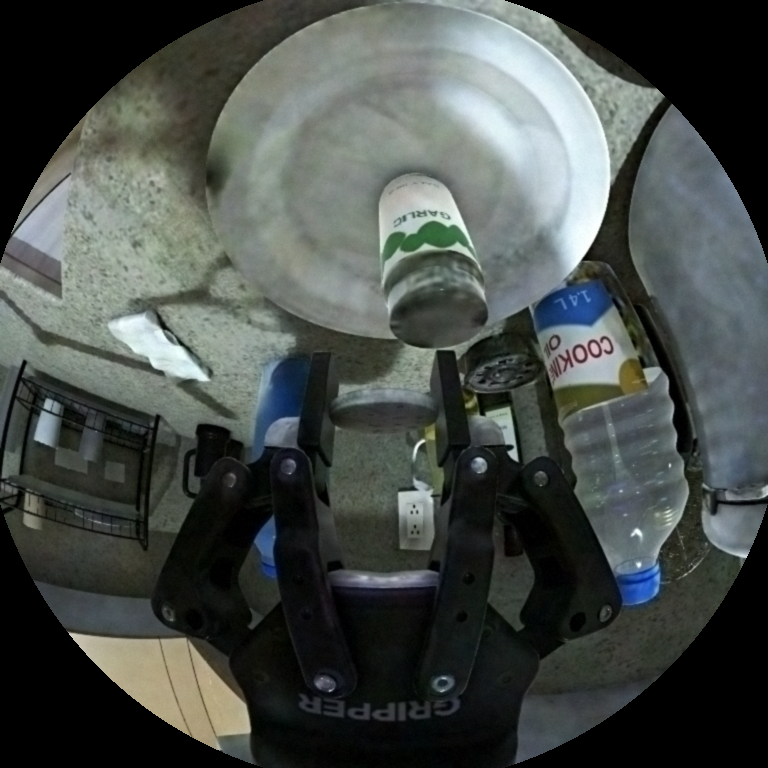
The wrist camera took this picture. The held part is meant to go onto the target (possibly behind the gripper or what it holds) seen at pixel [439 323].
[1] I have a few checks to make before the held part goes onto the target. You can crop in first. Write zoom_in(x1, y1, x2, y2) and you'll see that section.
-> zoom_in(230, 190, 570, 530)
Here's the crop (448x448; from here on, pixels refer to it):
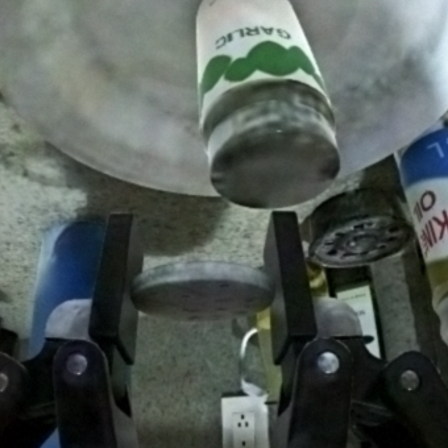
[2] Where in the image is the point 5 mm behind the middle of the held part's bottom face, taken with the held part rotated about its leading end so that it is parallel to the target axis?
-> [203, 305]
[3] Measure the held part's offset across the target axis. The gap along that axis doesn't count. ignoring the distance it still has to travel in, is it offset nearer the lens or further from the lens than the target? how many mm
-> further from the lens, 1.3 mm
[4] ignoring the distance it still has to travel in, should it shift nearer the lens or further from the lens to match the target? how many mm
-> nearer the lens, 1.3 mm
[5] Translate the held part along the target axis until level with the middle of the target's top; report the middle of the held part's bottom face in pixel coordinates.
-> [199, 185]
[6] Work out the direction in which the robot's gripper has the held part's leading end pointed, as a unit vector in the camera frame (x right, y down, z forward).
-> [-0.01, -0.91, 0.41]
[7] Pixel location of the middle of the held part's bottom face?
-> [202, 287]
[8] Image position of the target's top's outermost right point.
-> [341, 172]
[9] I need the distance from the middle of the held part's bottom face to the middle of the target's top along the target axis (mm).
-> 33.2
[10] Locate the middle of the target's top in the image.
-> [276, 176]
